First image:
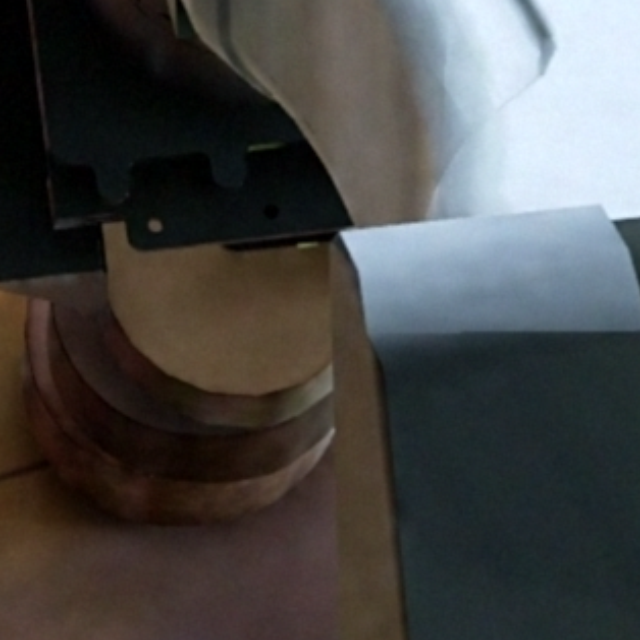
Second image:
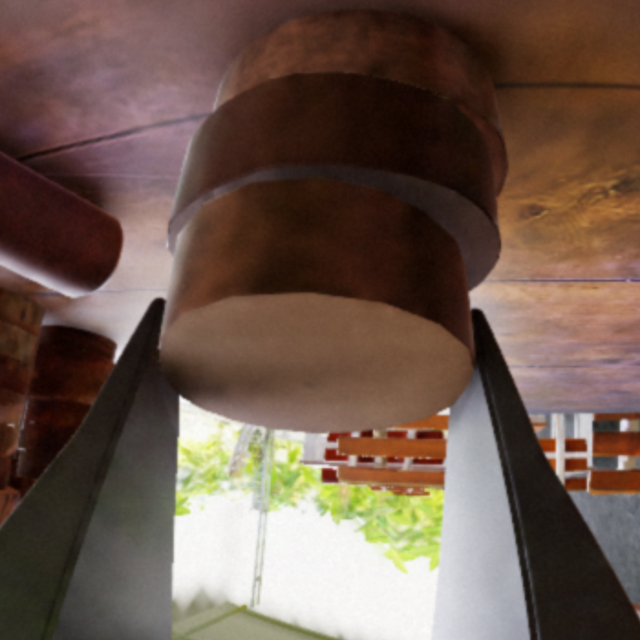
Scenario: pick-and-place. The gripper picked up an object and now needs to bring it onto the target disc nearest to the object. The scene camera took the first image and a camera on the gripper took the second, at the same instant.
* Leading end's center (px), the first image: (230, 292)
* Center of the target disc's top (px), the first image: (205, 287)
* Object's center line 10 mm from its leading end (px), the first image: (232, 272)
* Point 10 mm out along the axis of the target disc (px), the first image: (208, 259)
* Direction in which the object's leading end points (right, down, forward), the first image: [0.00, 0.37, 0.93]
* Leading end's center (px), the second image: (317, 286)
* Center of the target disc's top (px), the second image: (338, 265)
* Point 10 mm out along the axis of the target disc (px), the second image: (335, 314)
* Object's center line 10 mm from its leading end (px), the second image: (314, 336)
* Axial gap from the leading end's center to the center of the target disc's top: 7.1 mm
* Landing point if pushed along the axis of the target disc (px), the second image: (320, 250)
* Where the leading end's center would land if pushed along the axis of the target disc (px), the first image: (227, 311)
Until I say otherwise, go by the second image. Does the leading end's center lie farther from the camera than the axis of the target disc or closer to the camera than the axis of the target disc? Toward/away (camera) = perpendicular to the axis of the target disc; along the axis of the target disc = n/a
Closer
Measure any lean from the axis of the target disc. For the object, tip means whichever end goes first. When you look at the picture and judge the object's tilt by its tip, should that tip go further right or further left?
The tip should go further right.
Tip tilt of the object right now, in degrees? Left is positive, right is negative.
+2°
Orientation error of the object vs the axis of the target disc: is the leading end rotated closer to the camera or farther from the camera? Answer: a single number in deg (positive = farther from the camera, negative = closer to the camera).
10
